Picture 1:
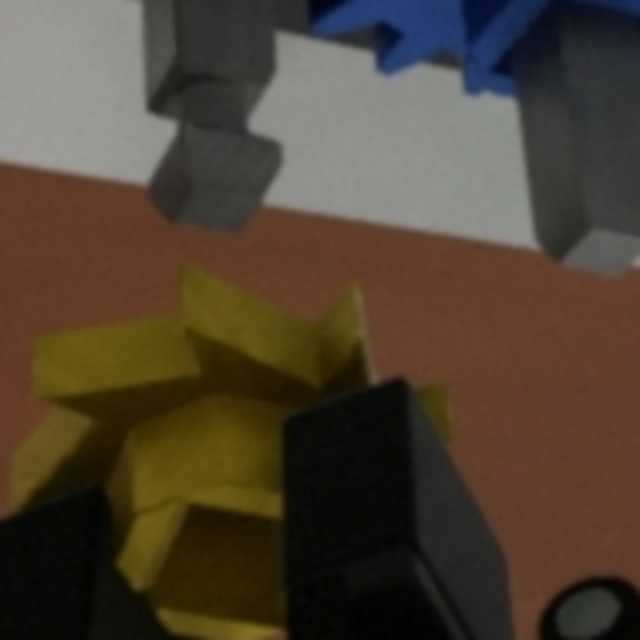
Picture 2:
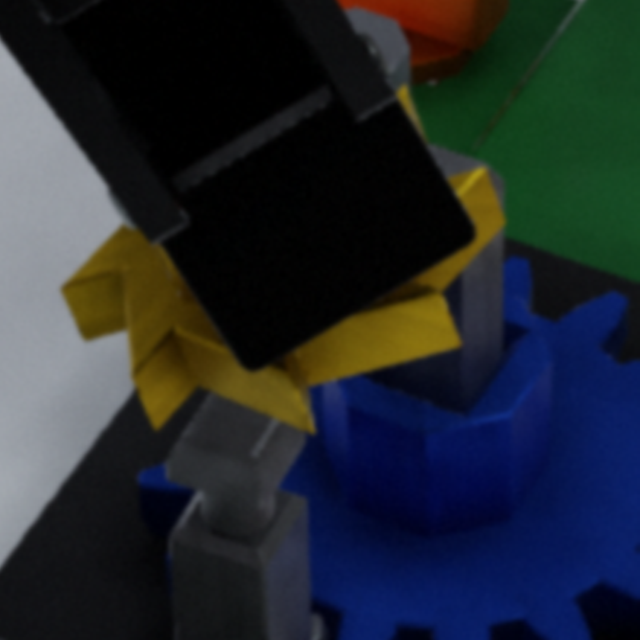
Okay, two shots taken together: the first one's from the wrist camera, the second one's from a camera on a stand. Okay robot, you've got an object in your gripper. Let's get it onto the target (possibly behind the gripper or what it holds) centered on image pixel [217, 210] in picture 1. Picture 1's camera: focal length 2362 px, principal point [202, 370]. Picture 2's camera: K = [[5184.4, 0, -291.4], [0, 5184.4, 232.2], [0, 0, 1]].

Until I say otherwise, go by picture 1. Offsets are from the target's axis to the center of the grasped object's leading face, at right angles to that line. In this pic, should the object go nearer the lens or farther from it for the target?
Nearer
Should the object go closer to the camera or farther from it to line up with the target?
Closer
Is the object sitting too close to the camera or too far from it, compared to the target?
Too far
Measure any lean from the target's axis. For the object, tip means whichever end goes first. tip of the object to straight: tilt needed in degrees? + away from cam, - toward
-15°
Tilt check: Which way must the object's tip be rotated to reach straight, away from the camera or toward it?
The tip must be rotated 15° toward the camera.
